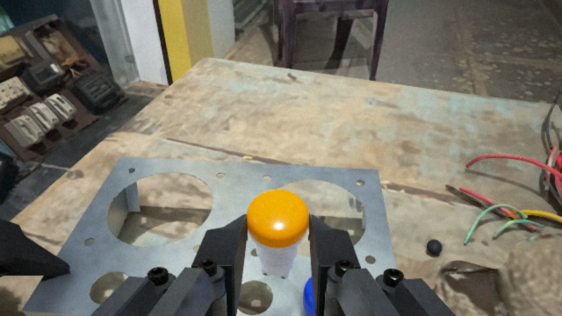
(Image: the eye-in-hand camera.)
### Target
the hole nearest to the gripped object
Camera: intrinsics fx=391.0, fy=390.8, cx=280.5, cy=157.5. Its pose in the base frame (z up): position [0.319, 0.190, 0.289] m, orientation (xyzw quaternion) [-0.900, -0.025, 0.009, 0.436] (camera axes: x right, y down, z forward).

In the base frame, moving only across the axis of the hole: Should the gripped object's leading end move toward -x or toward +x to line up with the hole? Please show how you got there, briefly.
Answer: Move to the right ≈ -12.9 mm, along [0.99, 0.12, 0.00]
Move away from the viewer ≈ -1.2 mm, along [-0.12, 0.99, 0.00]
x: -12.9 × 0.99 + -1.2 × -0.12 = -12.6 mm
Answer: -x

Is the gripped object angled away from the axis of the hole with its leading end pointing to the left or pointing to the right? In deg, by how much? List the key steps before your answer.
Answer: Leading end at (276, 268)
50 mm back along its center line: (277, 208)
If it were straight, that would be at (276, 199)
The difference has a component of 0.8 px to the right
At about 2.29 px/mm, that's 0.8 / 2.29 = 0.3 mm
Its top leans asin(0.3 / 50) = 0° that way
Answer: 0°

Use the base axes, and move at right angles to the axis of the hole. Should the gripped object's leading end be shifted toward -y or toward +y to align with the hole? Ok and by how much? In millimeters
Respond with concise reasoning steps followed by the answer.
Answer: Move to the right ≈ -12.9 mm, along [0.99, 0.12, 0.00]
Move away from the viewer ≈ -1.2 mm, along [-0.12, 0.99, 0.00]
y: -12.9 × 0.12 + -1.2 × 0.99 = -2.7 mm
Answer: -y, 2.7 mm

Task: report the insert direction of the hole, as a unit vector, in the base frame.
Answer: [0.00, 0.00, -1.00]

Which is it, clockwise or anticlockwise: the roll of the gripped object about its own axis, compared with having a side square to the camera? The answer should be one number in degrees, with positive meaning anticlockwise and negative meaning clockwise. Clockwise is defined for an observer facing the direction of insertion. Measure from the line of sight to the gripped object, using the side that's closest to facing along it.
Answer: -11

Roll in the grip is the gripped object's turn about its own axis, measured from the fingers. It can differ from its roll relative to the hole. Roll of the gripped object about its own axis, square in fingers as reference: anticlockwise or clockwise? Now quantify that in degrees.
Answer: clockwise, 11°

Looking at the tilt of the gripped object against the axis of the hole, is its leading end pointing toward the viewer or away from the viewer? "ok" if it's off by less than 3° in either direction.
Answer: away

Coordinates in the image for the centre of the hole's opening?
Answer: (253, 297)

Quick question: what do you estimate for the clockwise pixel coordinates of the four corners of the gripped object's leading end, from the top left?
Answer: (266, 256), (291, 261), (287, 281), (261, 276)

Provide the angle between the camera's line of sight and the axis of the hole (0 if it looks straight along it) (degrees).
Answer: 32°

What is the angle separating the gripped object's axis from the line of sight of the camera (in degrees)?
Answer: 30°

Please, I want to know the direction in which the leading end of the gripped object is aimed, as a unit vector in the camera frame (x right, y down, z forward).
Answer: [-0.02, 0.71, 0.70]

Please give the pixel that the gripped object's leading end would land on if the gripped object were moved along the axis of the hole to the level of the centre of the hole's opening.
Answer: (276, 293)
